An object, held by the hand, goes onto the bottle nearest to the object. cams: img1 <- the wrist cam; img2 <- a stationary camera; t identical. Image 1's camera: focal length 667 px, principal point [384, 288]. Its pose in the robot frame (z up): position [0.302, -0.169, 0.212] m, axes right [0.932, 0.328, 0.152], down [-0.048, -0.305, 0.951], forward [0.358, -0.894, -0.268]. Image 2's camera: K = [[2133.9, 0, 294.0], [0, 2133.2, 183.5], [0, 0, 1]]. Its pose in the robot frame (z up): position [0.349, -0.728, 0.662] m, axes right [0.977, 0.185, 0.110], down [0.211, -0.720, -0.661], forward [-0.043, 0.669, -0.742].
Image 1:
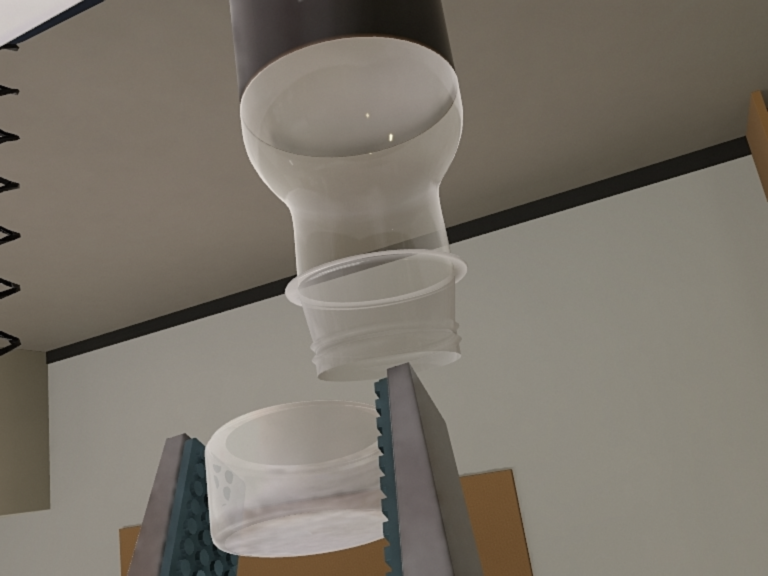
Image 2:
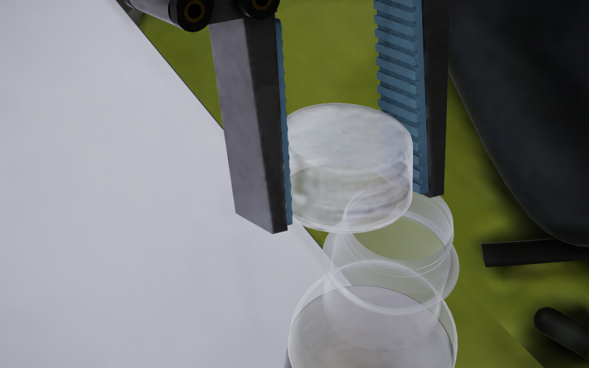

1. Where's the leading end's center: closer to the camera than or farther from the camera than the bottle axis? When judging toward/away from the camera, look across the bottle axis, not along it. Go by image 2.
Closer
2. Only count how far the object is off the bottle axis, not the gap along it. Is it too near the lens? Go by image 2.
Yes
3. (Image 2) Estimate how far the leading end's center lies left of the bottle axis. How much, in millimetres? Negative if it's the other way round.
18.9
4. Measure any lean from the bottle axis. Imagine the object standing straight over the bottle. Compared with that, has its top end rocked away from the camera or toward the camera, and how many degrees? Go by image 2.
Away from the camera, 16 degrees.
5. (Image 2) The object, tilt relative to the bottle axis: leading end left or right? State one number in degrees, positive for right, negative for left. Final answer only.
6
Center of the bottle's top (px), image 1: [387, 353]
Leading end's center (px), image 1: [306, 438]
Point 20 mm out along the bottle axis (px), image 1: [402, 445]
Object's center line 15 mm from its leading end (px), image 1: [311, 508]
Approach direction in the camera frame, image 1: [-0.15, -0.95, 0.27]
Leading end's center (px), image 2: [339, 195]
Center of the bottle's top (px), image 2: [398, 225]
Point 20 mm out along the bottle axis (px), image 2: [408, 180]
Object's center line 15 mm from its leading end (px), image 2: [342, 151]
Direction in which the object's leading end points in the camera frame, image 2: [-0.06, 0.85, 0.53]
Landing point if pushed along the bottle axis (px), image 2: [332, 229]
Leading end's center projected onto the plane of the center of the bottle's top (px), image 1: [297, 367]
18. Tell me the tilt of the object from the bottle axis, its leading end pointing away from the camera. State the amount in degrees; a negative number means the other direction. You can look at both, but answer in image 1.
17
